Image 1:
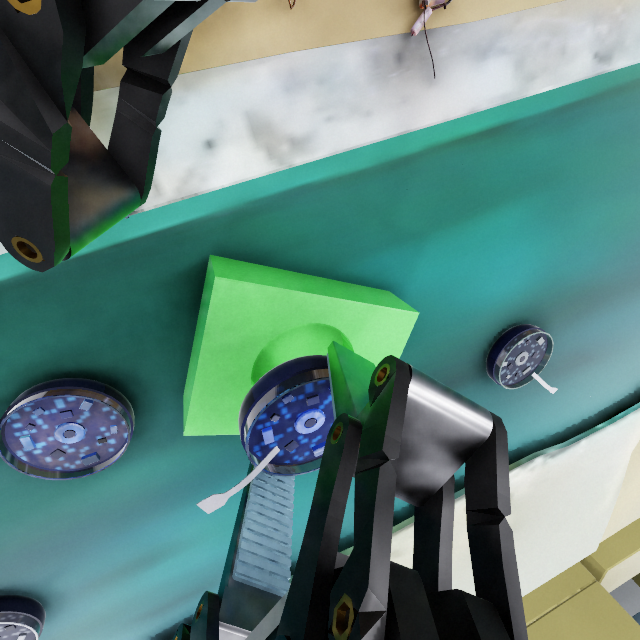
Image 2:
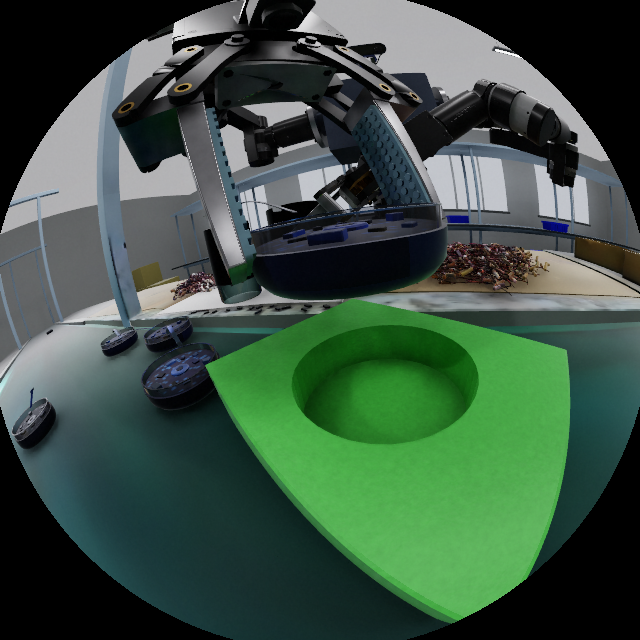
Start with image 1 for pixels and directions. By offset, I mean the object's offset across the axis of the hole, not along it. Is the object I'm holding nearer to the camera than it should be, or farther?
It's nearer than it should be.
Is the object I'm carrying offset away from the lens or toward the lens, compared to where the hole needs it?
It's offset toward the lens.
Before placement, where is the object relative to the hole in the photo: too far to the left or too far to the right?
It's too far to the left.
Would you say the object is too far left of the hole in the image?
Yes
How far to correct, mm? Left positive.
-9.7 mm
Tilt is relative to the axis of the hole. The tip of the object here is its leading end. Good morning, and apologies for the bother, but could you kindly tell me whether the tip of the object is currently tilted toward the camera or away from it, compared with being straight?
Toward
